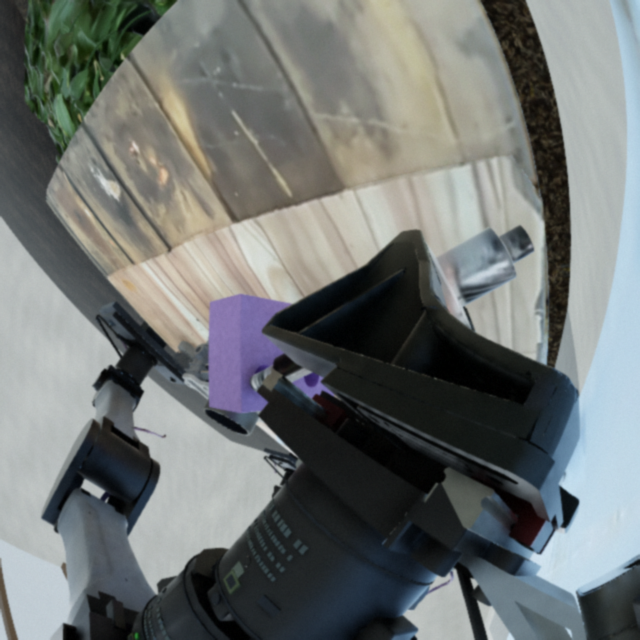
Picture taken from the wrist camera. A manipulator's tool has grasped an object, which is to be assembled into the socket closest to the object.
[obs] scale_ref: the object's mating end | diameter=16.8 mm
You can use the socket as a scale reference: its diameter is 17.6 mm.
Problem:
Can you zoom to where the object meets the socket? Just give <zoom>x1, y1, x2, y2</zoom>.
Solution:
<zoom>220, 320, 320, 420</zoom>
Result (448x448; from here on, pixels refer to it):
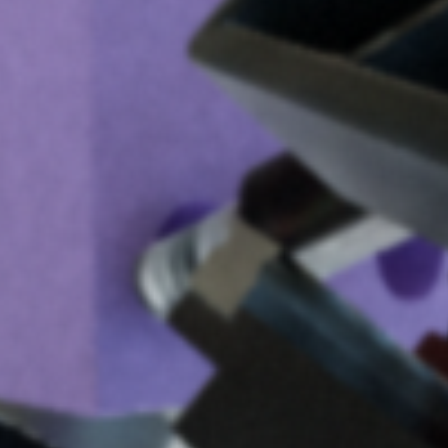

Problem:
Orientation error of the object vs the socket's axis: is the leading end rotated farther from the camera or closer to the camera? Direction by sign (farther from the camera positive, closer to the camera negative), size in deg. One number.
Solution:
-5

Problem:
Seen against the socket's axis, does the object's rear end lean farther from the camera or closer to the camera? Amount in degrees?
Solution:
5 deg farther

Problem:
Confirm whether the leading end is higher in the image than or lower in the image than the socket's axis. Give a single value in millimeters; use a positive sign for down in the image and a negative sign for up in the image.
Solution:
+4

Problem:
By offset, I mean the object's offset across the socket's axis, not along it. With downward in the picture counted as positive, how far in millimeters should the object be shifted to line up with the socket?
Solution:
-4 mm

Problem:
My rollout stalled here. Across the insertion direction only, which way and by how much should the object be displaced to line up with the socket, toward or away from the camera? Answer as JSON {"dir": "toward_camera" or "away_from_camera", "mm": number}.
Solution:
{"dir": "away_from_camera", "mm": 10}

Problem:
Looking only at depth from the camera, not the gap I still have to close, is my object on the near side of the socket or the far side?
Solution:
It's on the near side.

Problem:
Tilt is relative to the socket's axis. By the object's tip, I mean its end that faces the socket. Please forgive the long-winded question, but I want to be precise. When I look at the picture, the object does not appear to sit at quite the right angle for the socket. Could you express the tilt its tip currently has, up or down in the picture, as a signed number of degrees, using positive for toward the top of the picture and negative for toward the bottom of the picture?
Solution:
-22°

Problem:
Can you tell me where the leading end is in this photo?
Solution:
(161,286)

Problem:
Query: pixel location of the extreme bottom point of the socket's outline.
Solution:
(198,321)

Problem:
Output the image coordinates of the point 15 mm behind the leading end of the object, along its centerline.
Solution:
(237,247)

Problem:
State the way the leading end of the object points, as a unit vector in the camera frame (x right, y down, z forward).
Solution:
[-0.78, 0.45, 0.43]

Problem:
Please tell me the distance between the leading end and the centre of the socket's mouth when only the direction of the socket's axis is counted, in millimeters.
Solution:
3

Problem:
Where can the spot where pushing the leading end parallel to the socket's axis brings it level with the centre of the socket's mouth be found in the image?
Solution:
(148,285)

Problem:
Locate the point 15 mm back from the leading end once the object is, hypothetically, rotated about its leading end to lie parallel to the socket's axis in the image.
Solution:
(235,290)
